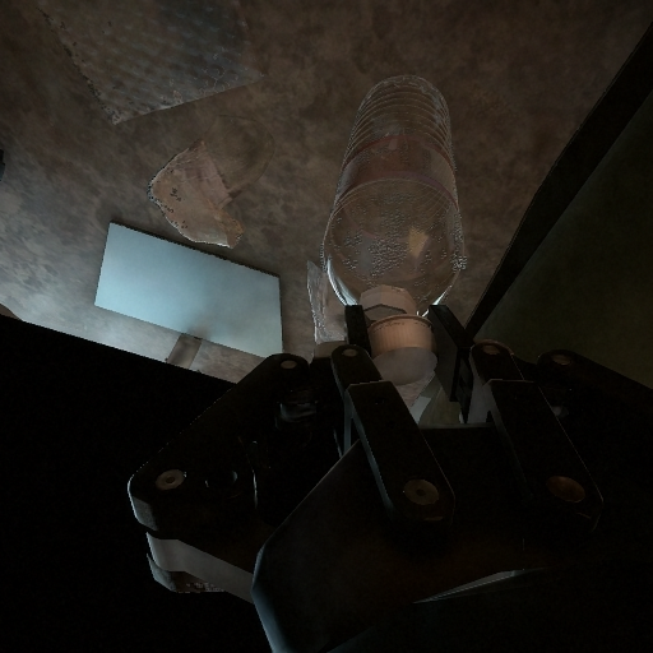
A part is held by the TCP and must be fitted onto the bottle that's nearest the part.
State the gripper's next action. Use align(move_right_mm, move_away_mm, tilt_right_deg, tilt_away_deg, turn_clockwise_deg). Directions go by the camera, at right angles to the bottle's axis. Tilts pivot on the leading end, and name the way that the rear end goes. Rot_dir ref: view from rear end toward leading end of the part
align(-5.2, -0.3, -14, -4, 0)

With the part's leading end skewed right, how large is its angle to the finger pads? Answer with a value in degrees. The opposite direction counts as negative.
-3.8
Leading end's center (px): [396, 338]
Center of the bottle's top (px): [383, 325]
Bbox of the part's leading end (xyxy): [357, 313, 434, 360]
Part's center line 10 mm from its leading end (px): [401, 359]
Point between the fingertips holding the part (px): [393, 327]
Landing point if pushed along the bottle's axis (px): [396, 327]
